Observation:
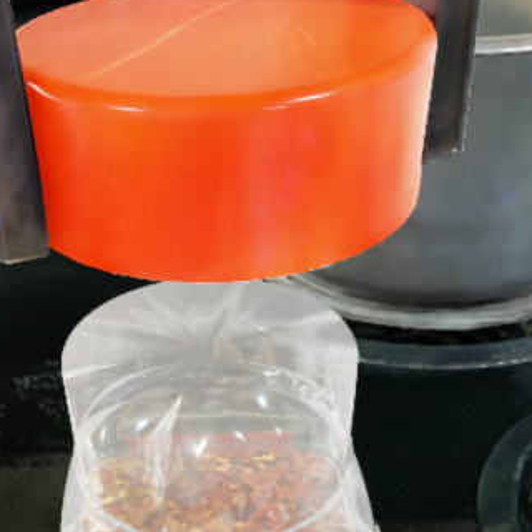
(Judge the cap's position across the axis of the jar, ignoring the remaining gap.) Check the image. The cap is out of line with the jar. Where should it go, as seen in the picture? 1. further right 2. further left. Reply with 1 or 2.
2

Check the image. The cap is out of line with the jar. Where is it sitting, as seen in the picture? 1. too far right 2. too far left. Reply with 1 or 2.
1

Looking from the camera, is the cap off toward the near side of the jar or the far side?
Near side

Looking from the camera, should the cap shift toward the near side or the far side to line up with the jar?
Far side
